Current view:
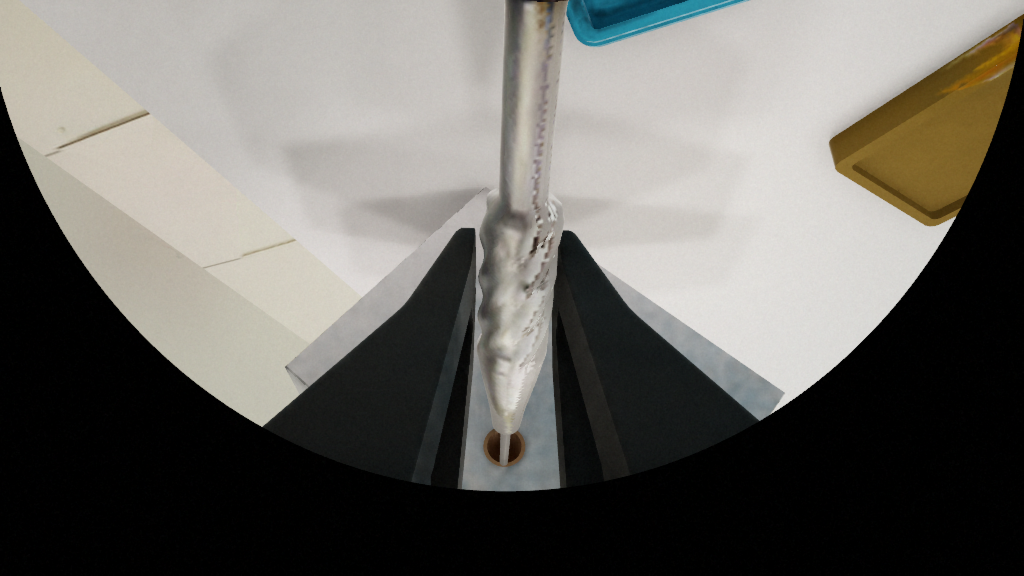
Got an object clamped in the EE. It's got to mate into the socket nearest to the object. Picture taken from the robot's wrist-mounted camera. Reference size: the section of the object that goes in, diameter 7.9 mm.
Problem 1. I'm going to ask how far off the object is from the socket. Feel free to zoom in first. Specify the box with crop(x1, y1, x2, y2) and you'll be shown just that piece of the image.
crop(450, 390, 580, 520)
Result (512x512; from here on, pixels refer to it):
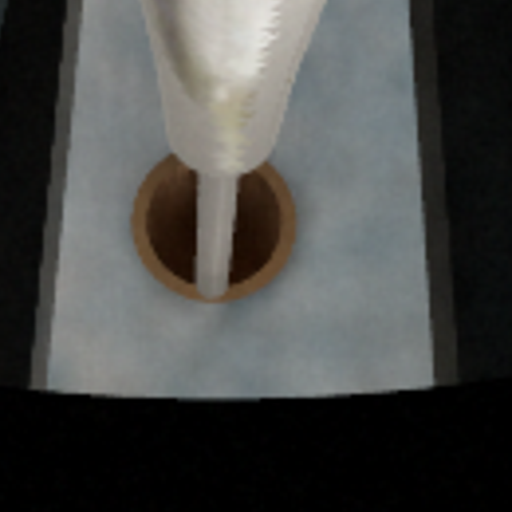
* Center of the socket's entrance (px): (214, 221)
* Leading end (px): (211, 283)
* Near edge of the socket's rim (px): (209, 287)
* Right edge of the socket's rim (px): (281, 225)
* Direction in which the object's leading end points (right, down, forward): [-0.04, 0.67, 0.74]
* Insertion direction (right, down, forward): [-0.03, 0.52, 0.86]
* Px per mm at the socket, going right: 15.7
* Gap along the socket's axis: 2.2 mm
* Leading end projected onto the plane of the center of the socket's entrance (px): (210, 295)
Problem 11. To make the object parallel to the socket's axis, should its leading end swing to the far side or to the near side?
Far side
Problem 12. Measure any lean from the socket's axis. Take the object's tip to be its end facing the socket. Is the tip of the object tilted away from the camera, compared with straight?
No
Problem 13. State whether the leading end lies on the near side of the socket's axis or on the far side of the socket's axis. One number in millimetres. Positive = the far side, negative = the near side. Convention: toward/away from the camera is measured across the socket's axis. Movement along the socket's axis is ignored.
-4.8
